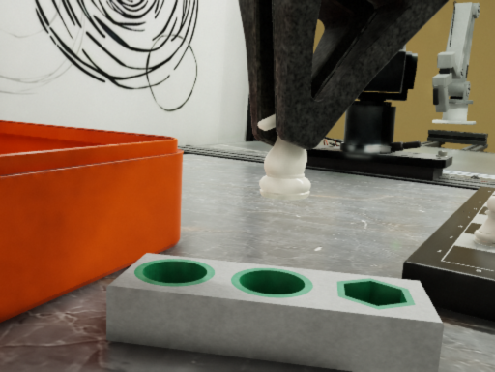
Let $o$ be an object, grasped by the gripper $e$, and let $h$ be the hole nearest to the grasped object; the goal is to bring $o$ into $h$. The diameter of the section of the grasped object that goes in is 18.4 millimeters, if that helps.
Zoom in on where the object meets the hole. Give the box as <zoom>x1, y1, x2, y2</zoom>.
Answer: <zoom>150, 130, 380, 360</zoom>
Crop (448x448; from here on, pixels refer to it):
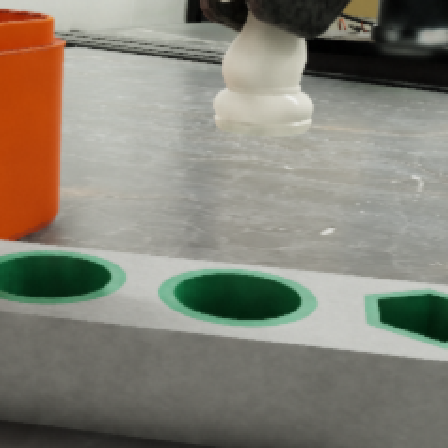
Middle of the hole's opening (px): [237, 295]
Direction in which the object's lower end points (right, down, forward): [-0.03, 0.99, 0.16]
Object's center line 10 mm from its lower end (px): [264, 74]
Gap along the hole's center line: 31 mm
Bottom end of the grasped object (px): [262, 127]

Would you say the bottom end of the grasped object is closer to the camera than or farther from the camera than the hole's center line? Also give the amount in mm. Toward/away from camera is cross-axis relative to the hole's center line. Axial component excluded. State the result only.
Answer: 5 mm farther

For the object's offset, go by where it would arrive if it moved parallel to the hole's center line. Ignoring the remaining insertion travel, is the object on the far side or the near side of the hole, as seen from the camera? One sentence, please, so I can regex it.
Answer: It is on the far side.
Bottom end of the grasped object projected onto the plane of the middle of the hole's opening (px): [251, 286]

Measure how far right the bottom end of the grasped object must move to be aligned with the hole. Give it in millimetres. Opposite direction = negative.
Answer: -2

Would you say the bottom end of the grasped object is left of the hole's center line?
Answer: No
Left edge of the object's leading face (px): [214, 125]

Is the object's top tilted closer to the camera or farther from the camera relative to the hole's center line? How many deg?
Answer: 0 degrees

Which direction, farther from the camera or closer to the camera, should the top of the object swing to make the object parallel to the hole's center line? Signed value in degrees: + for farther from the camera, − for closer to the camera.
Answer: 0
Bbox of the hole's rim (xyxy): [173, 273, 301, 320]
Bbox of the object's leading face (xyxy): [214, 119, 310, 137]
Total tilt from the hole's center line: 2 degrees
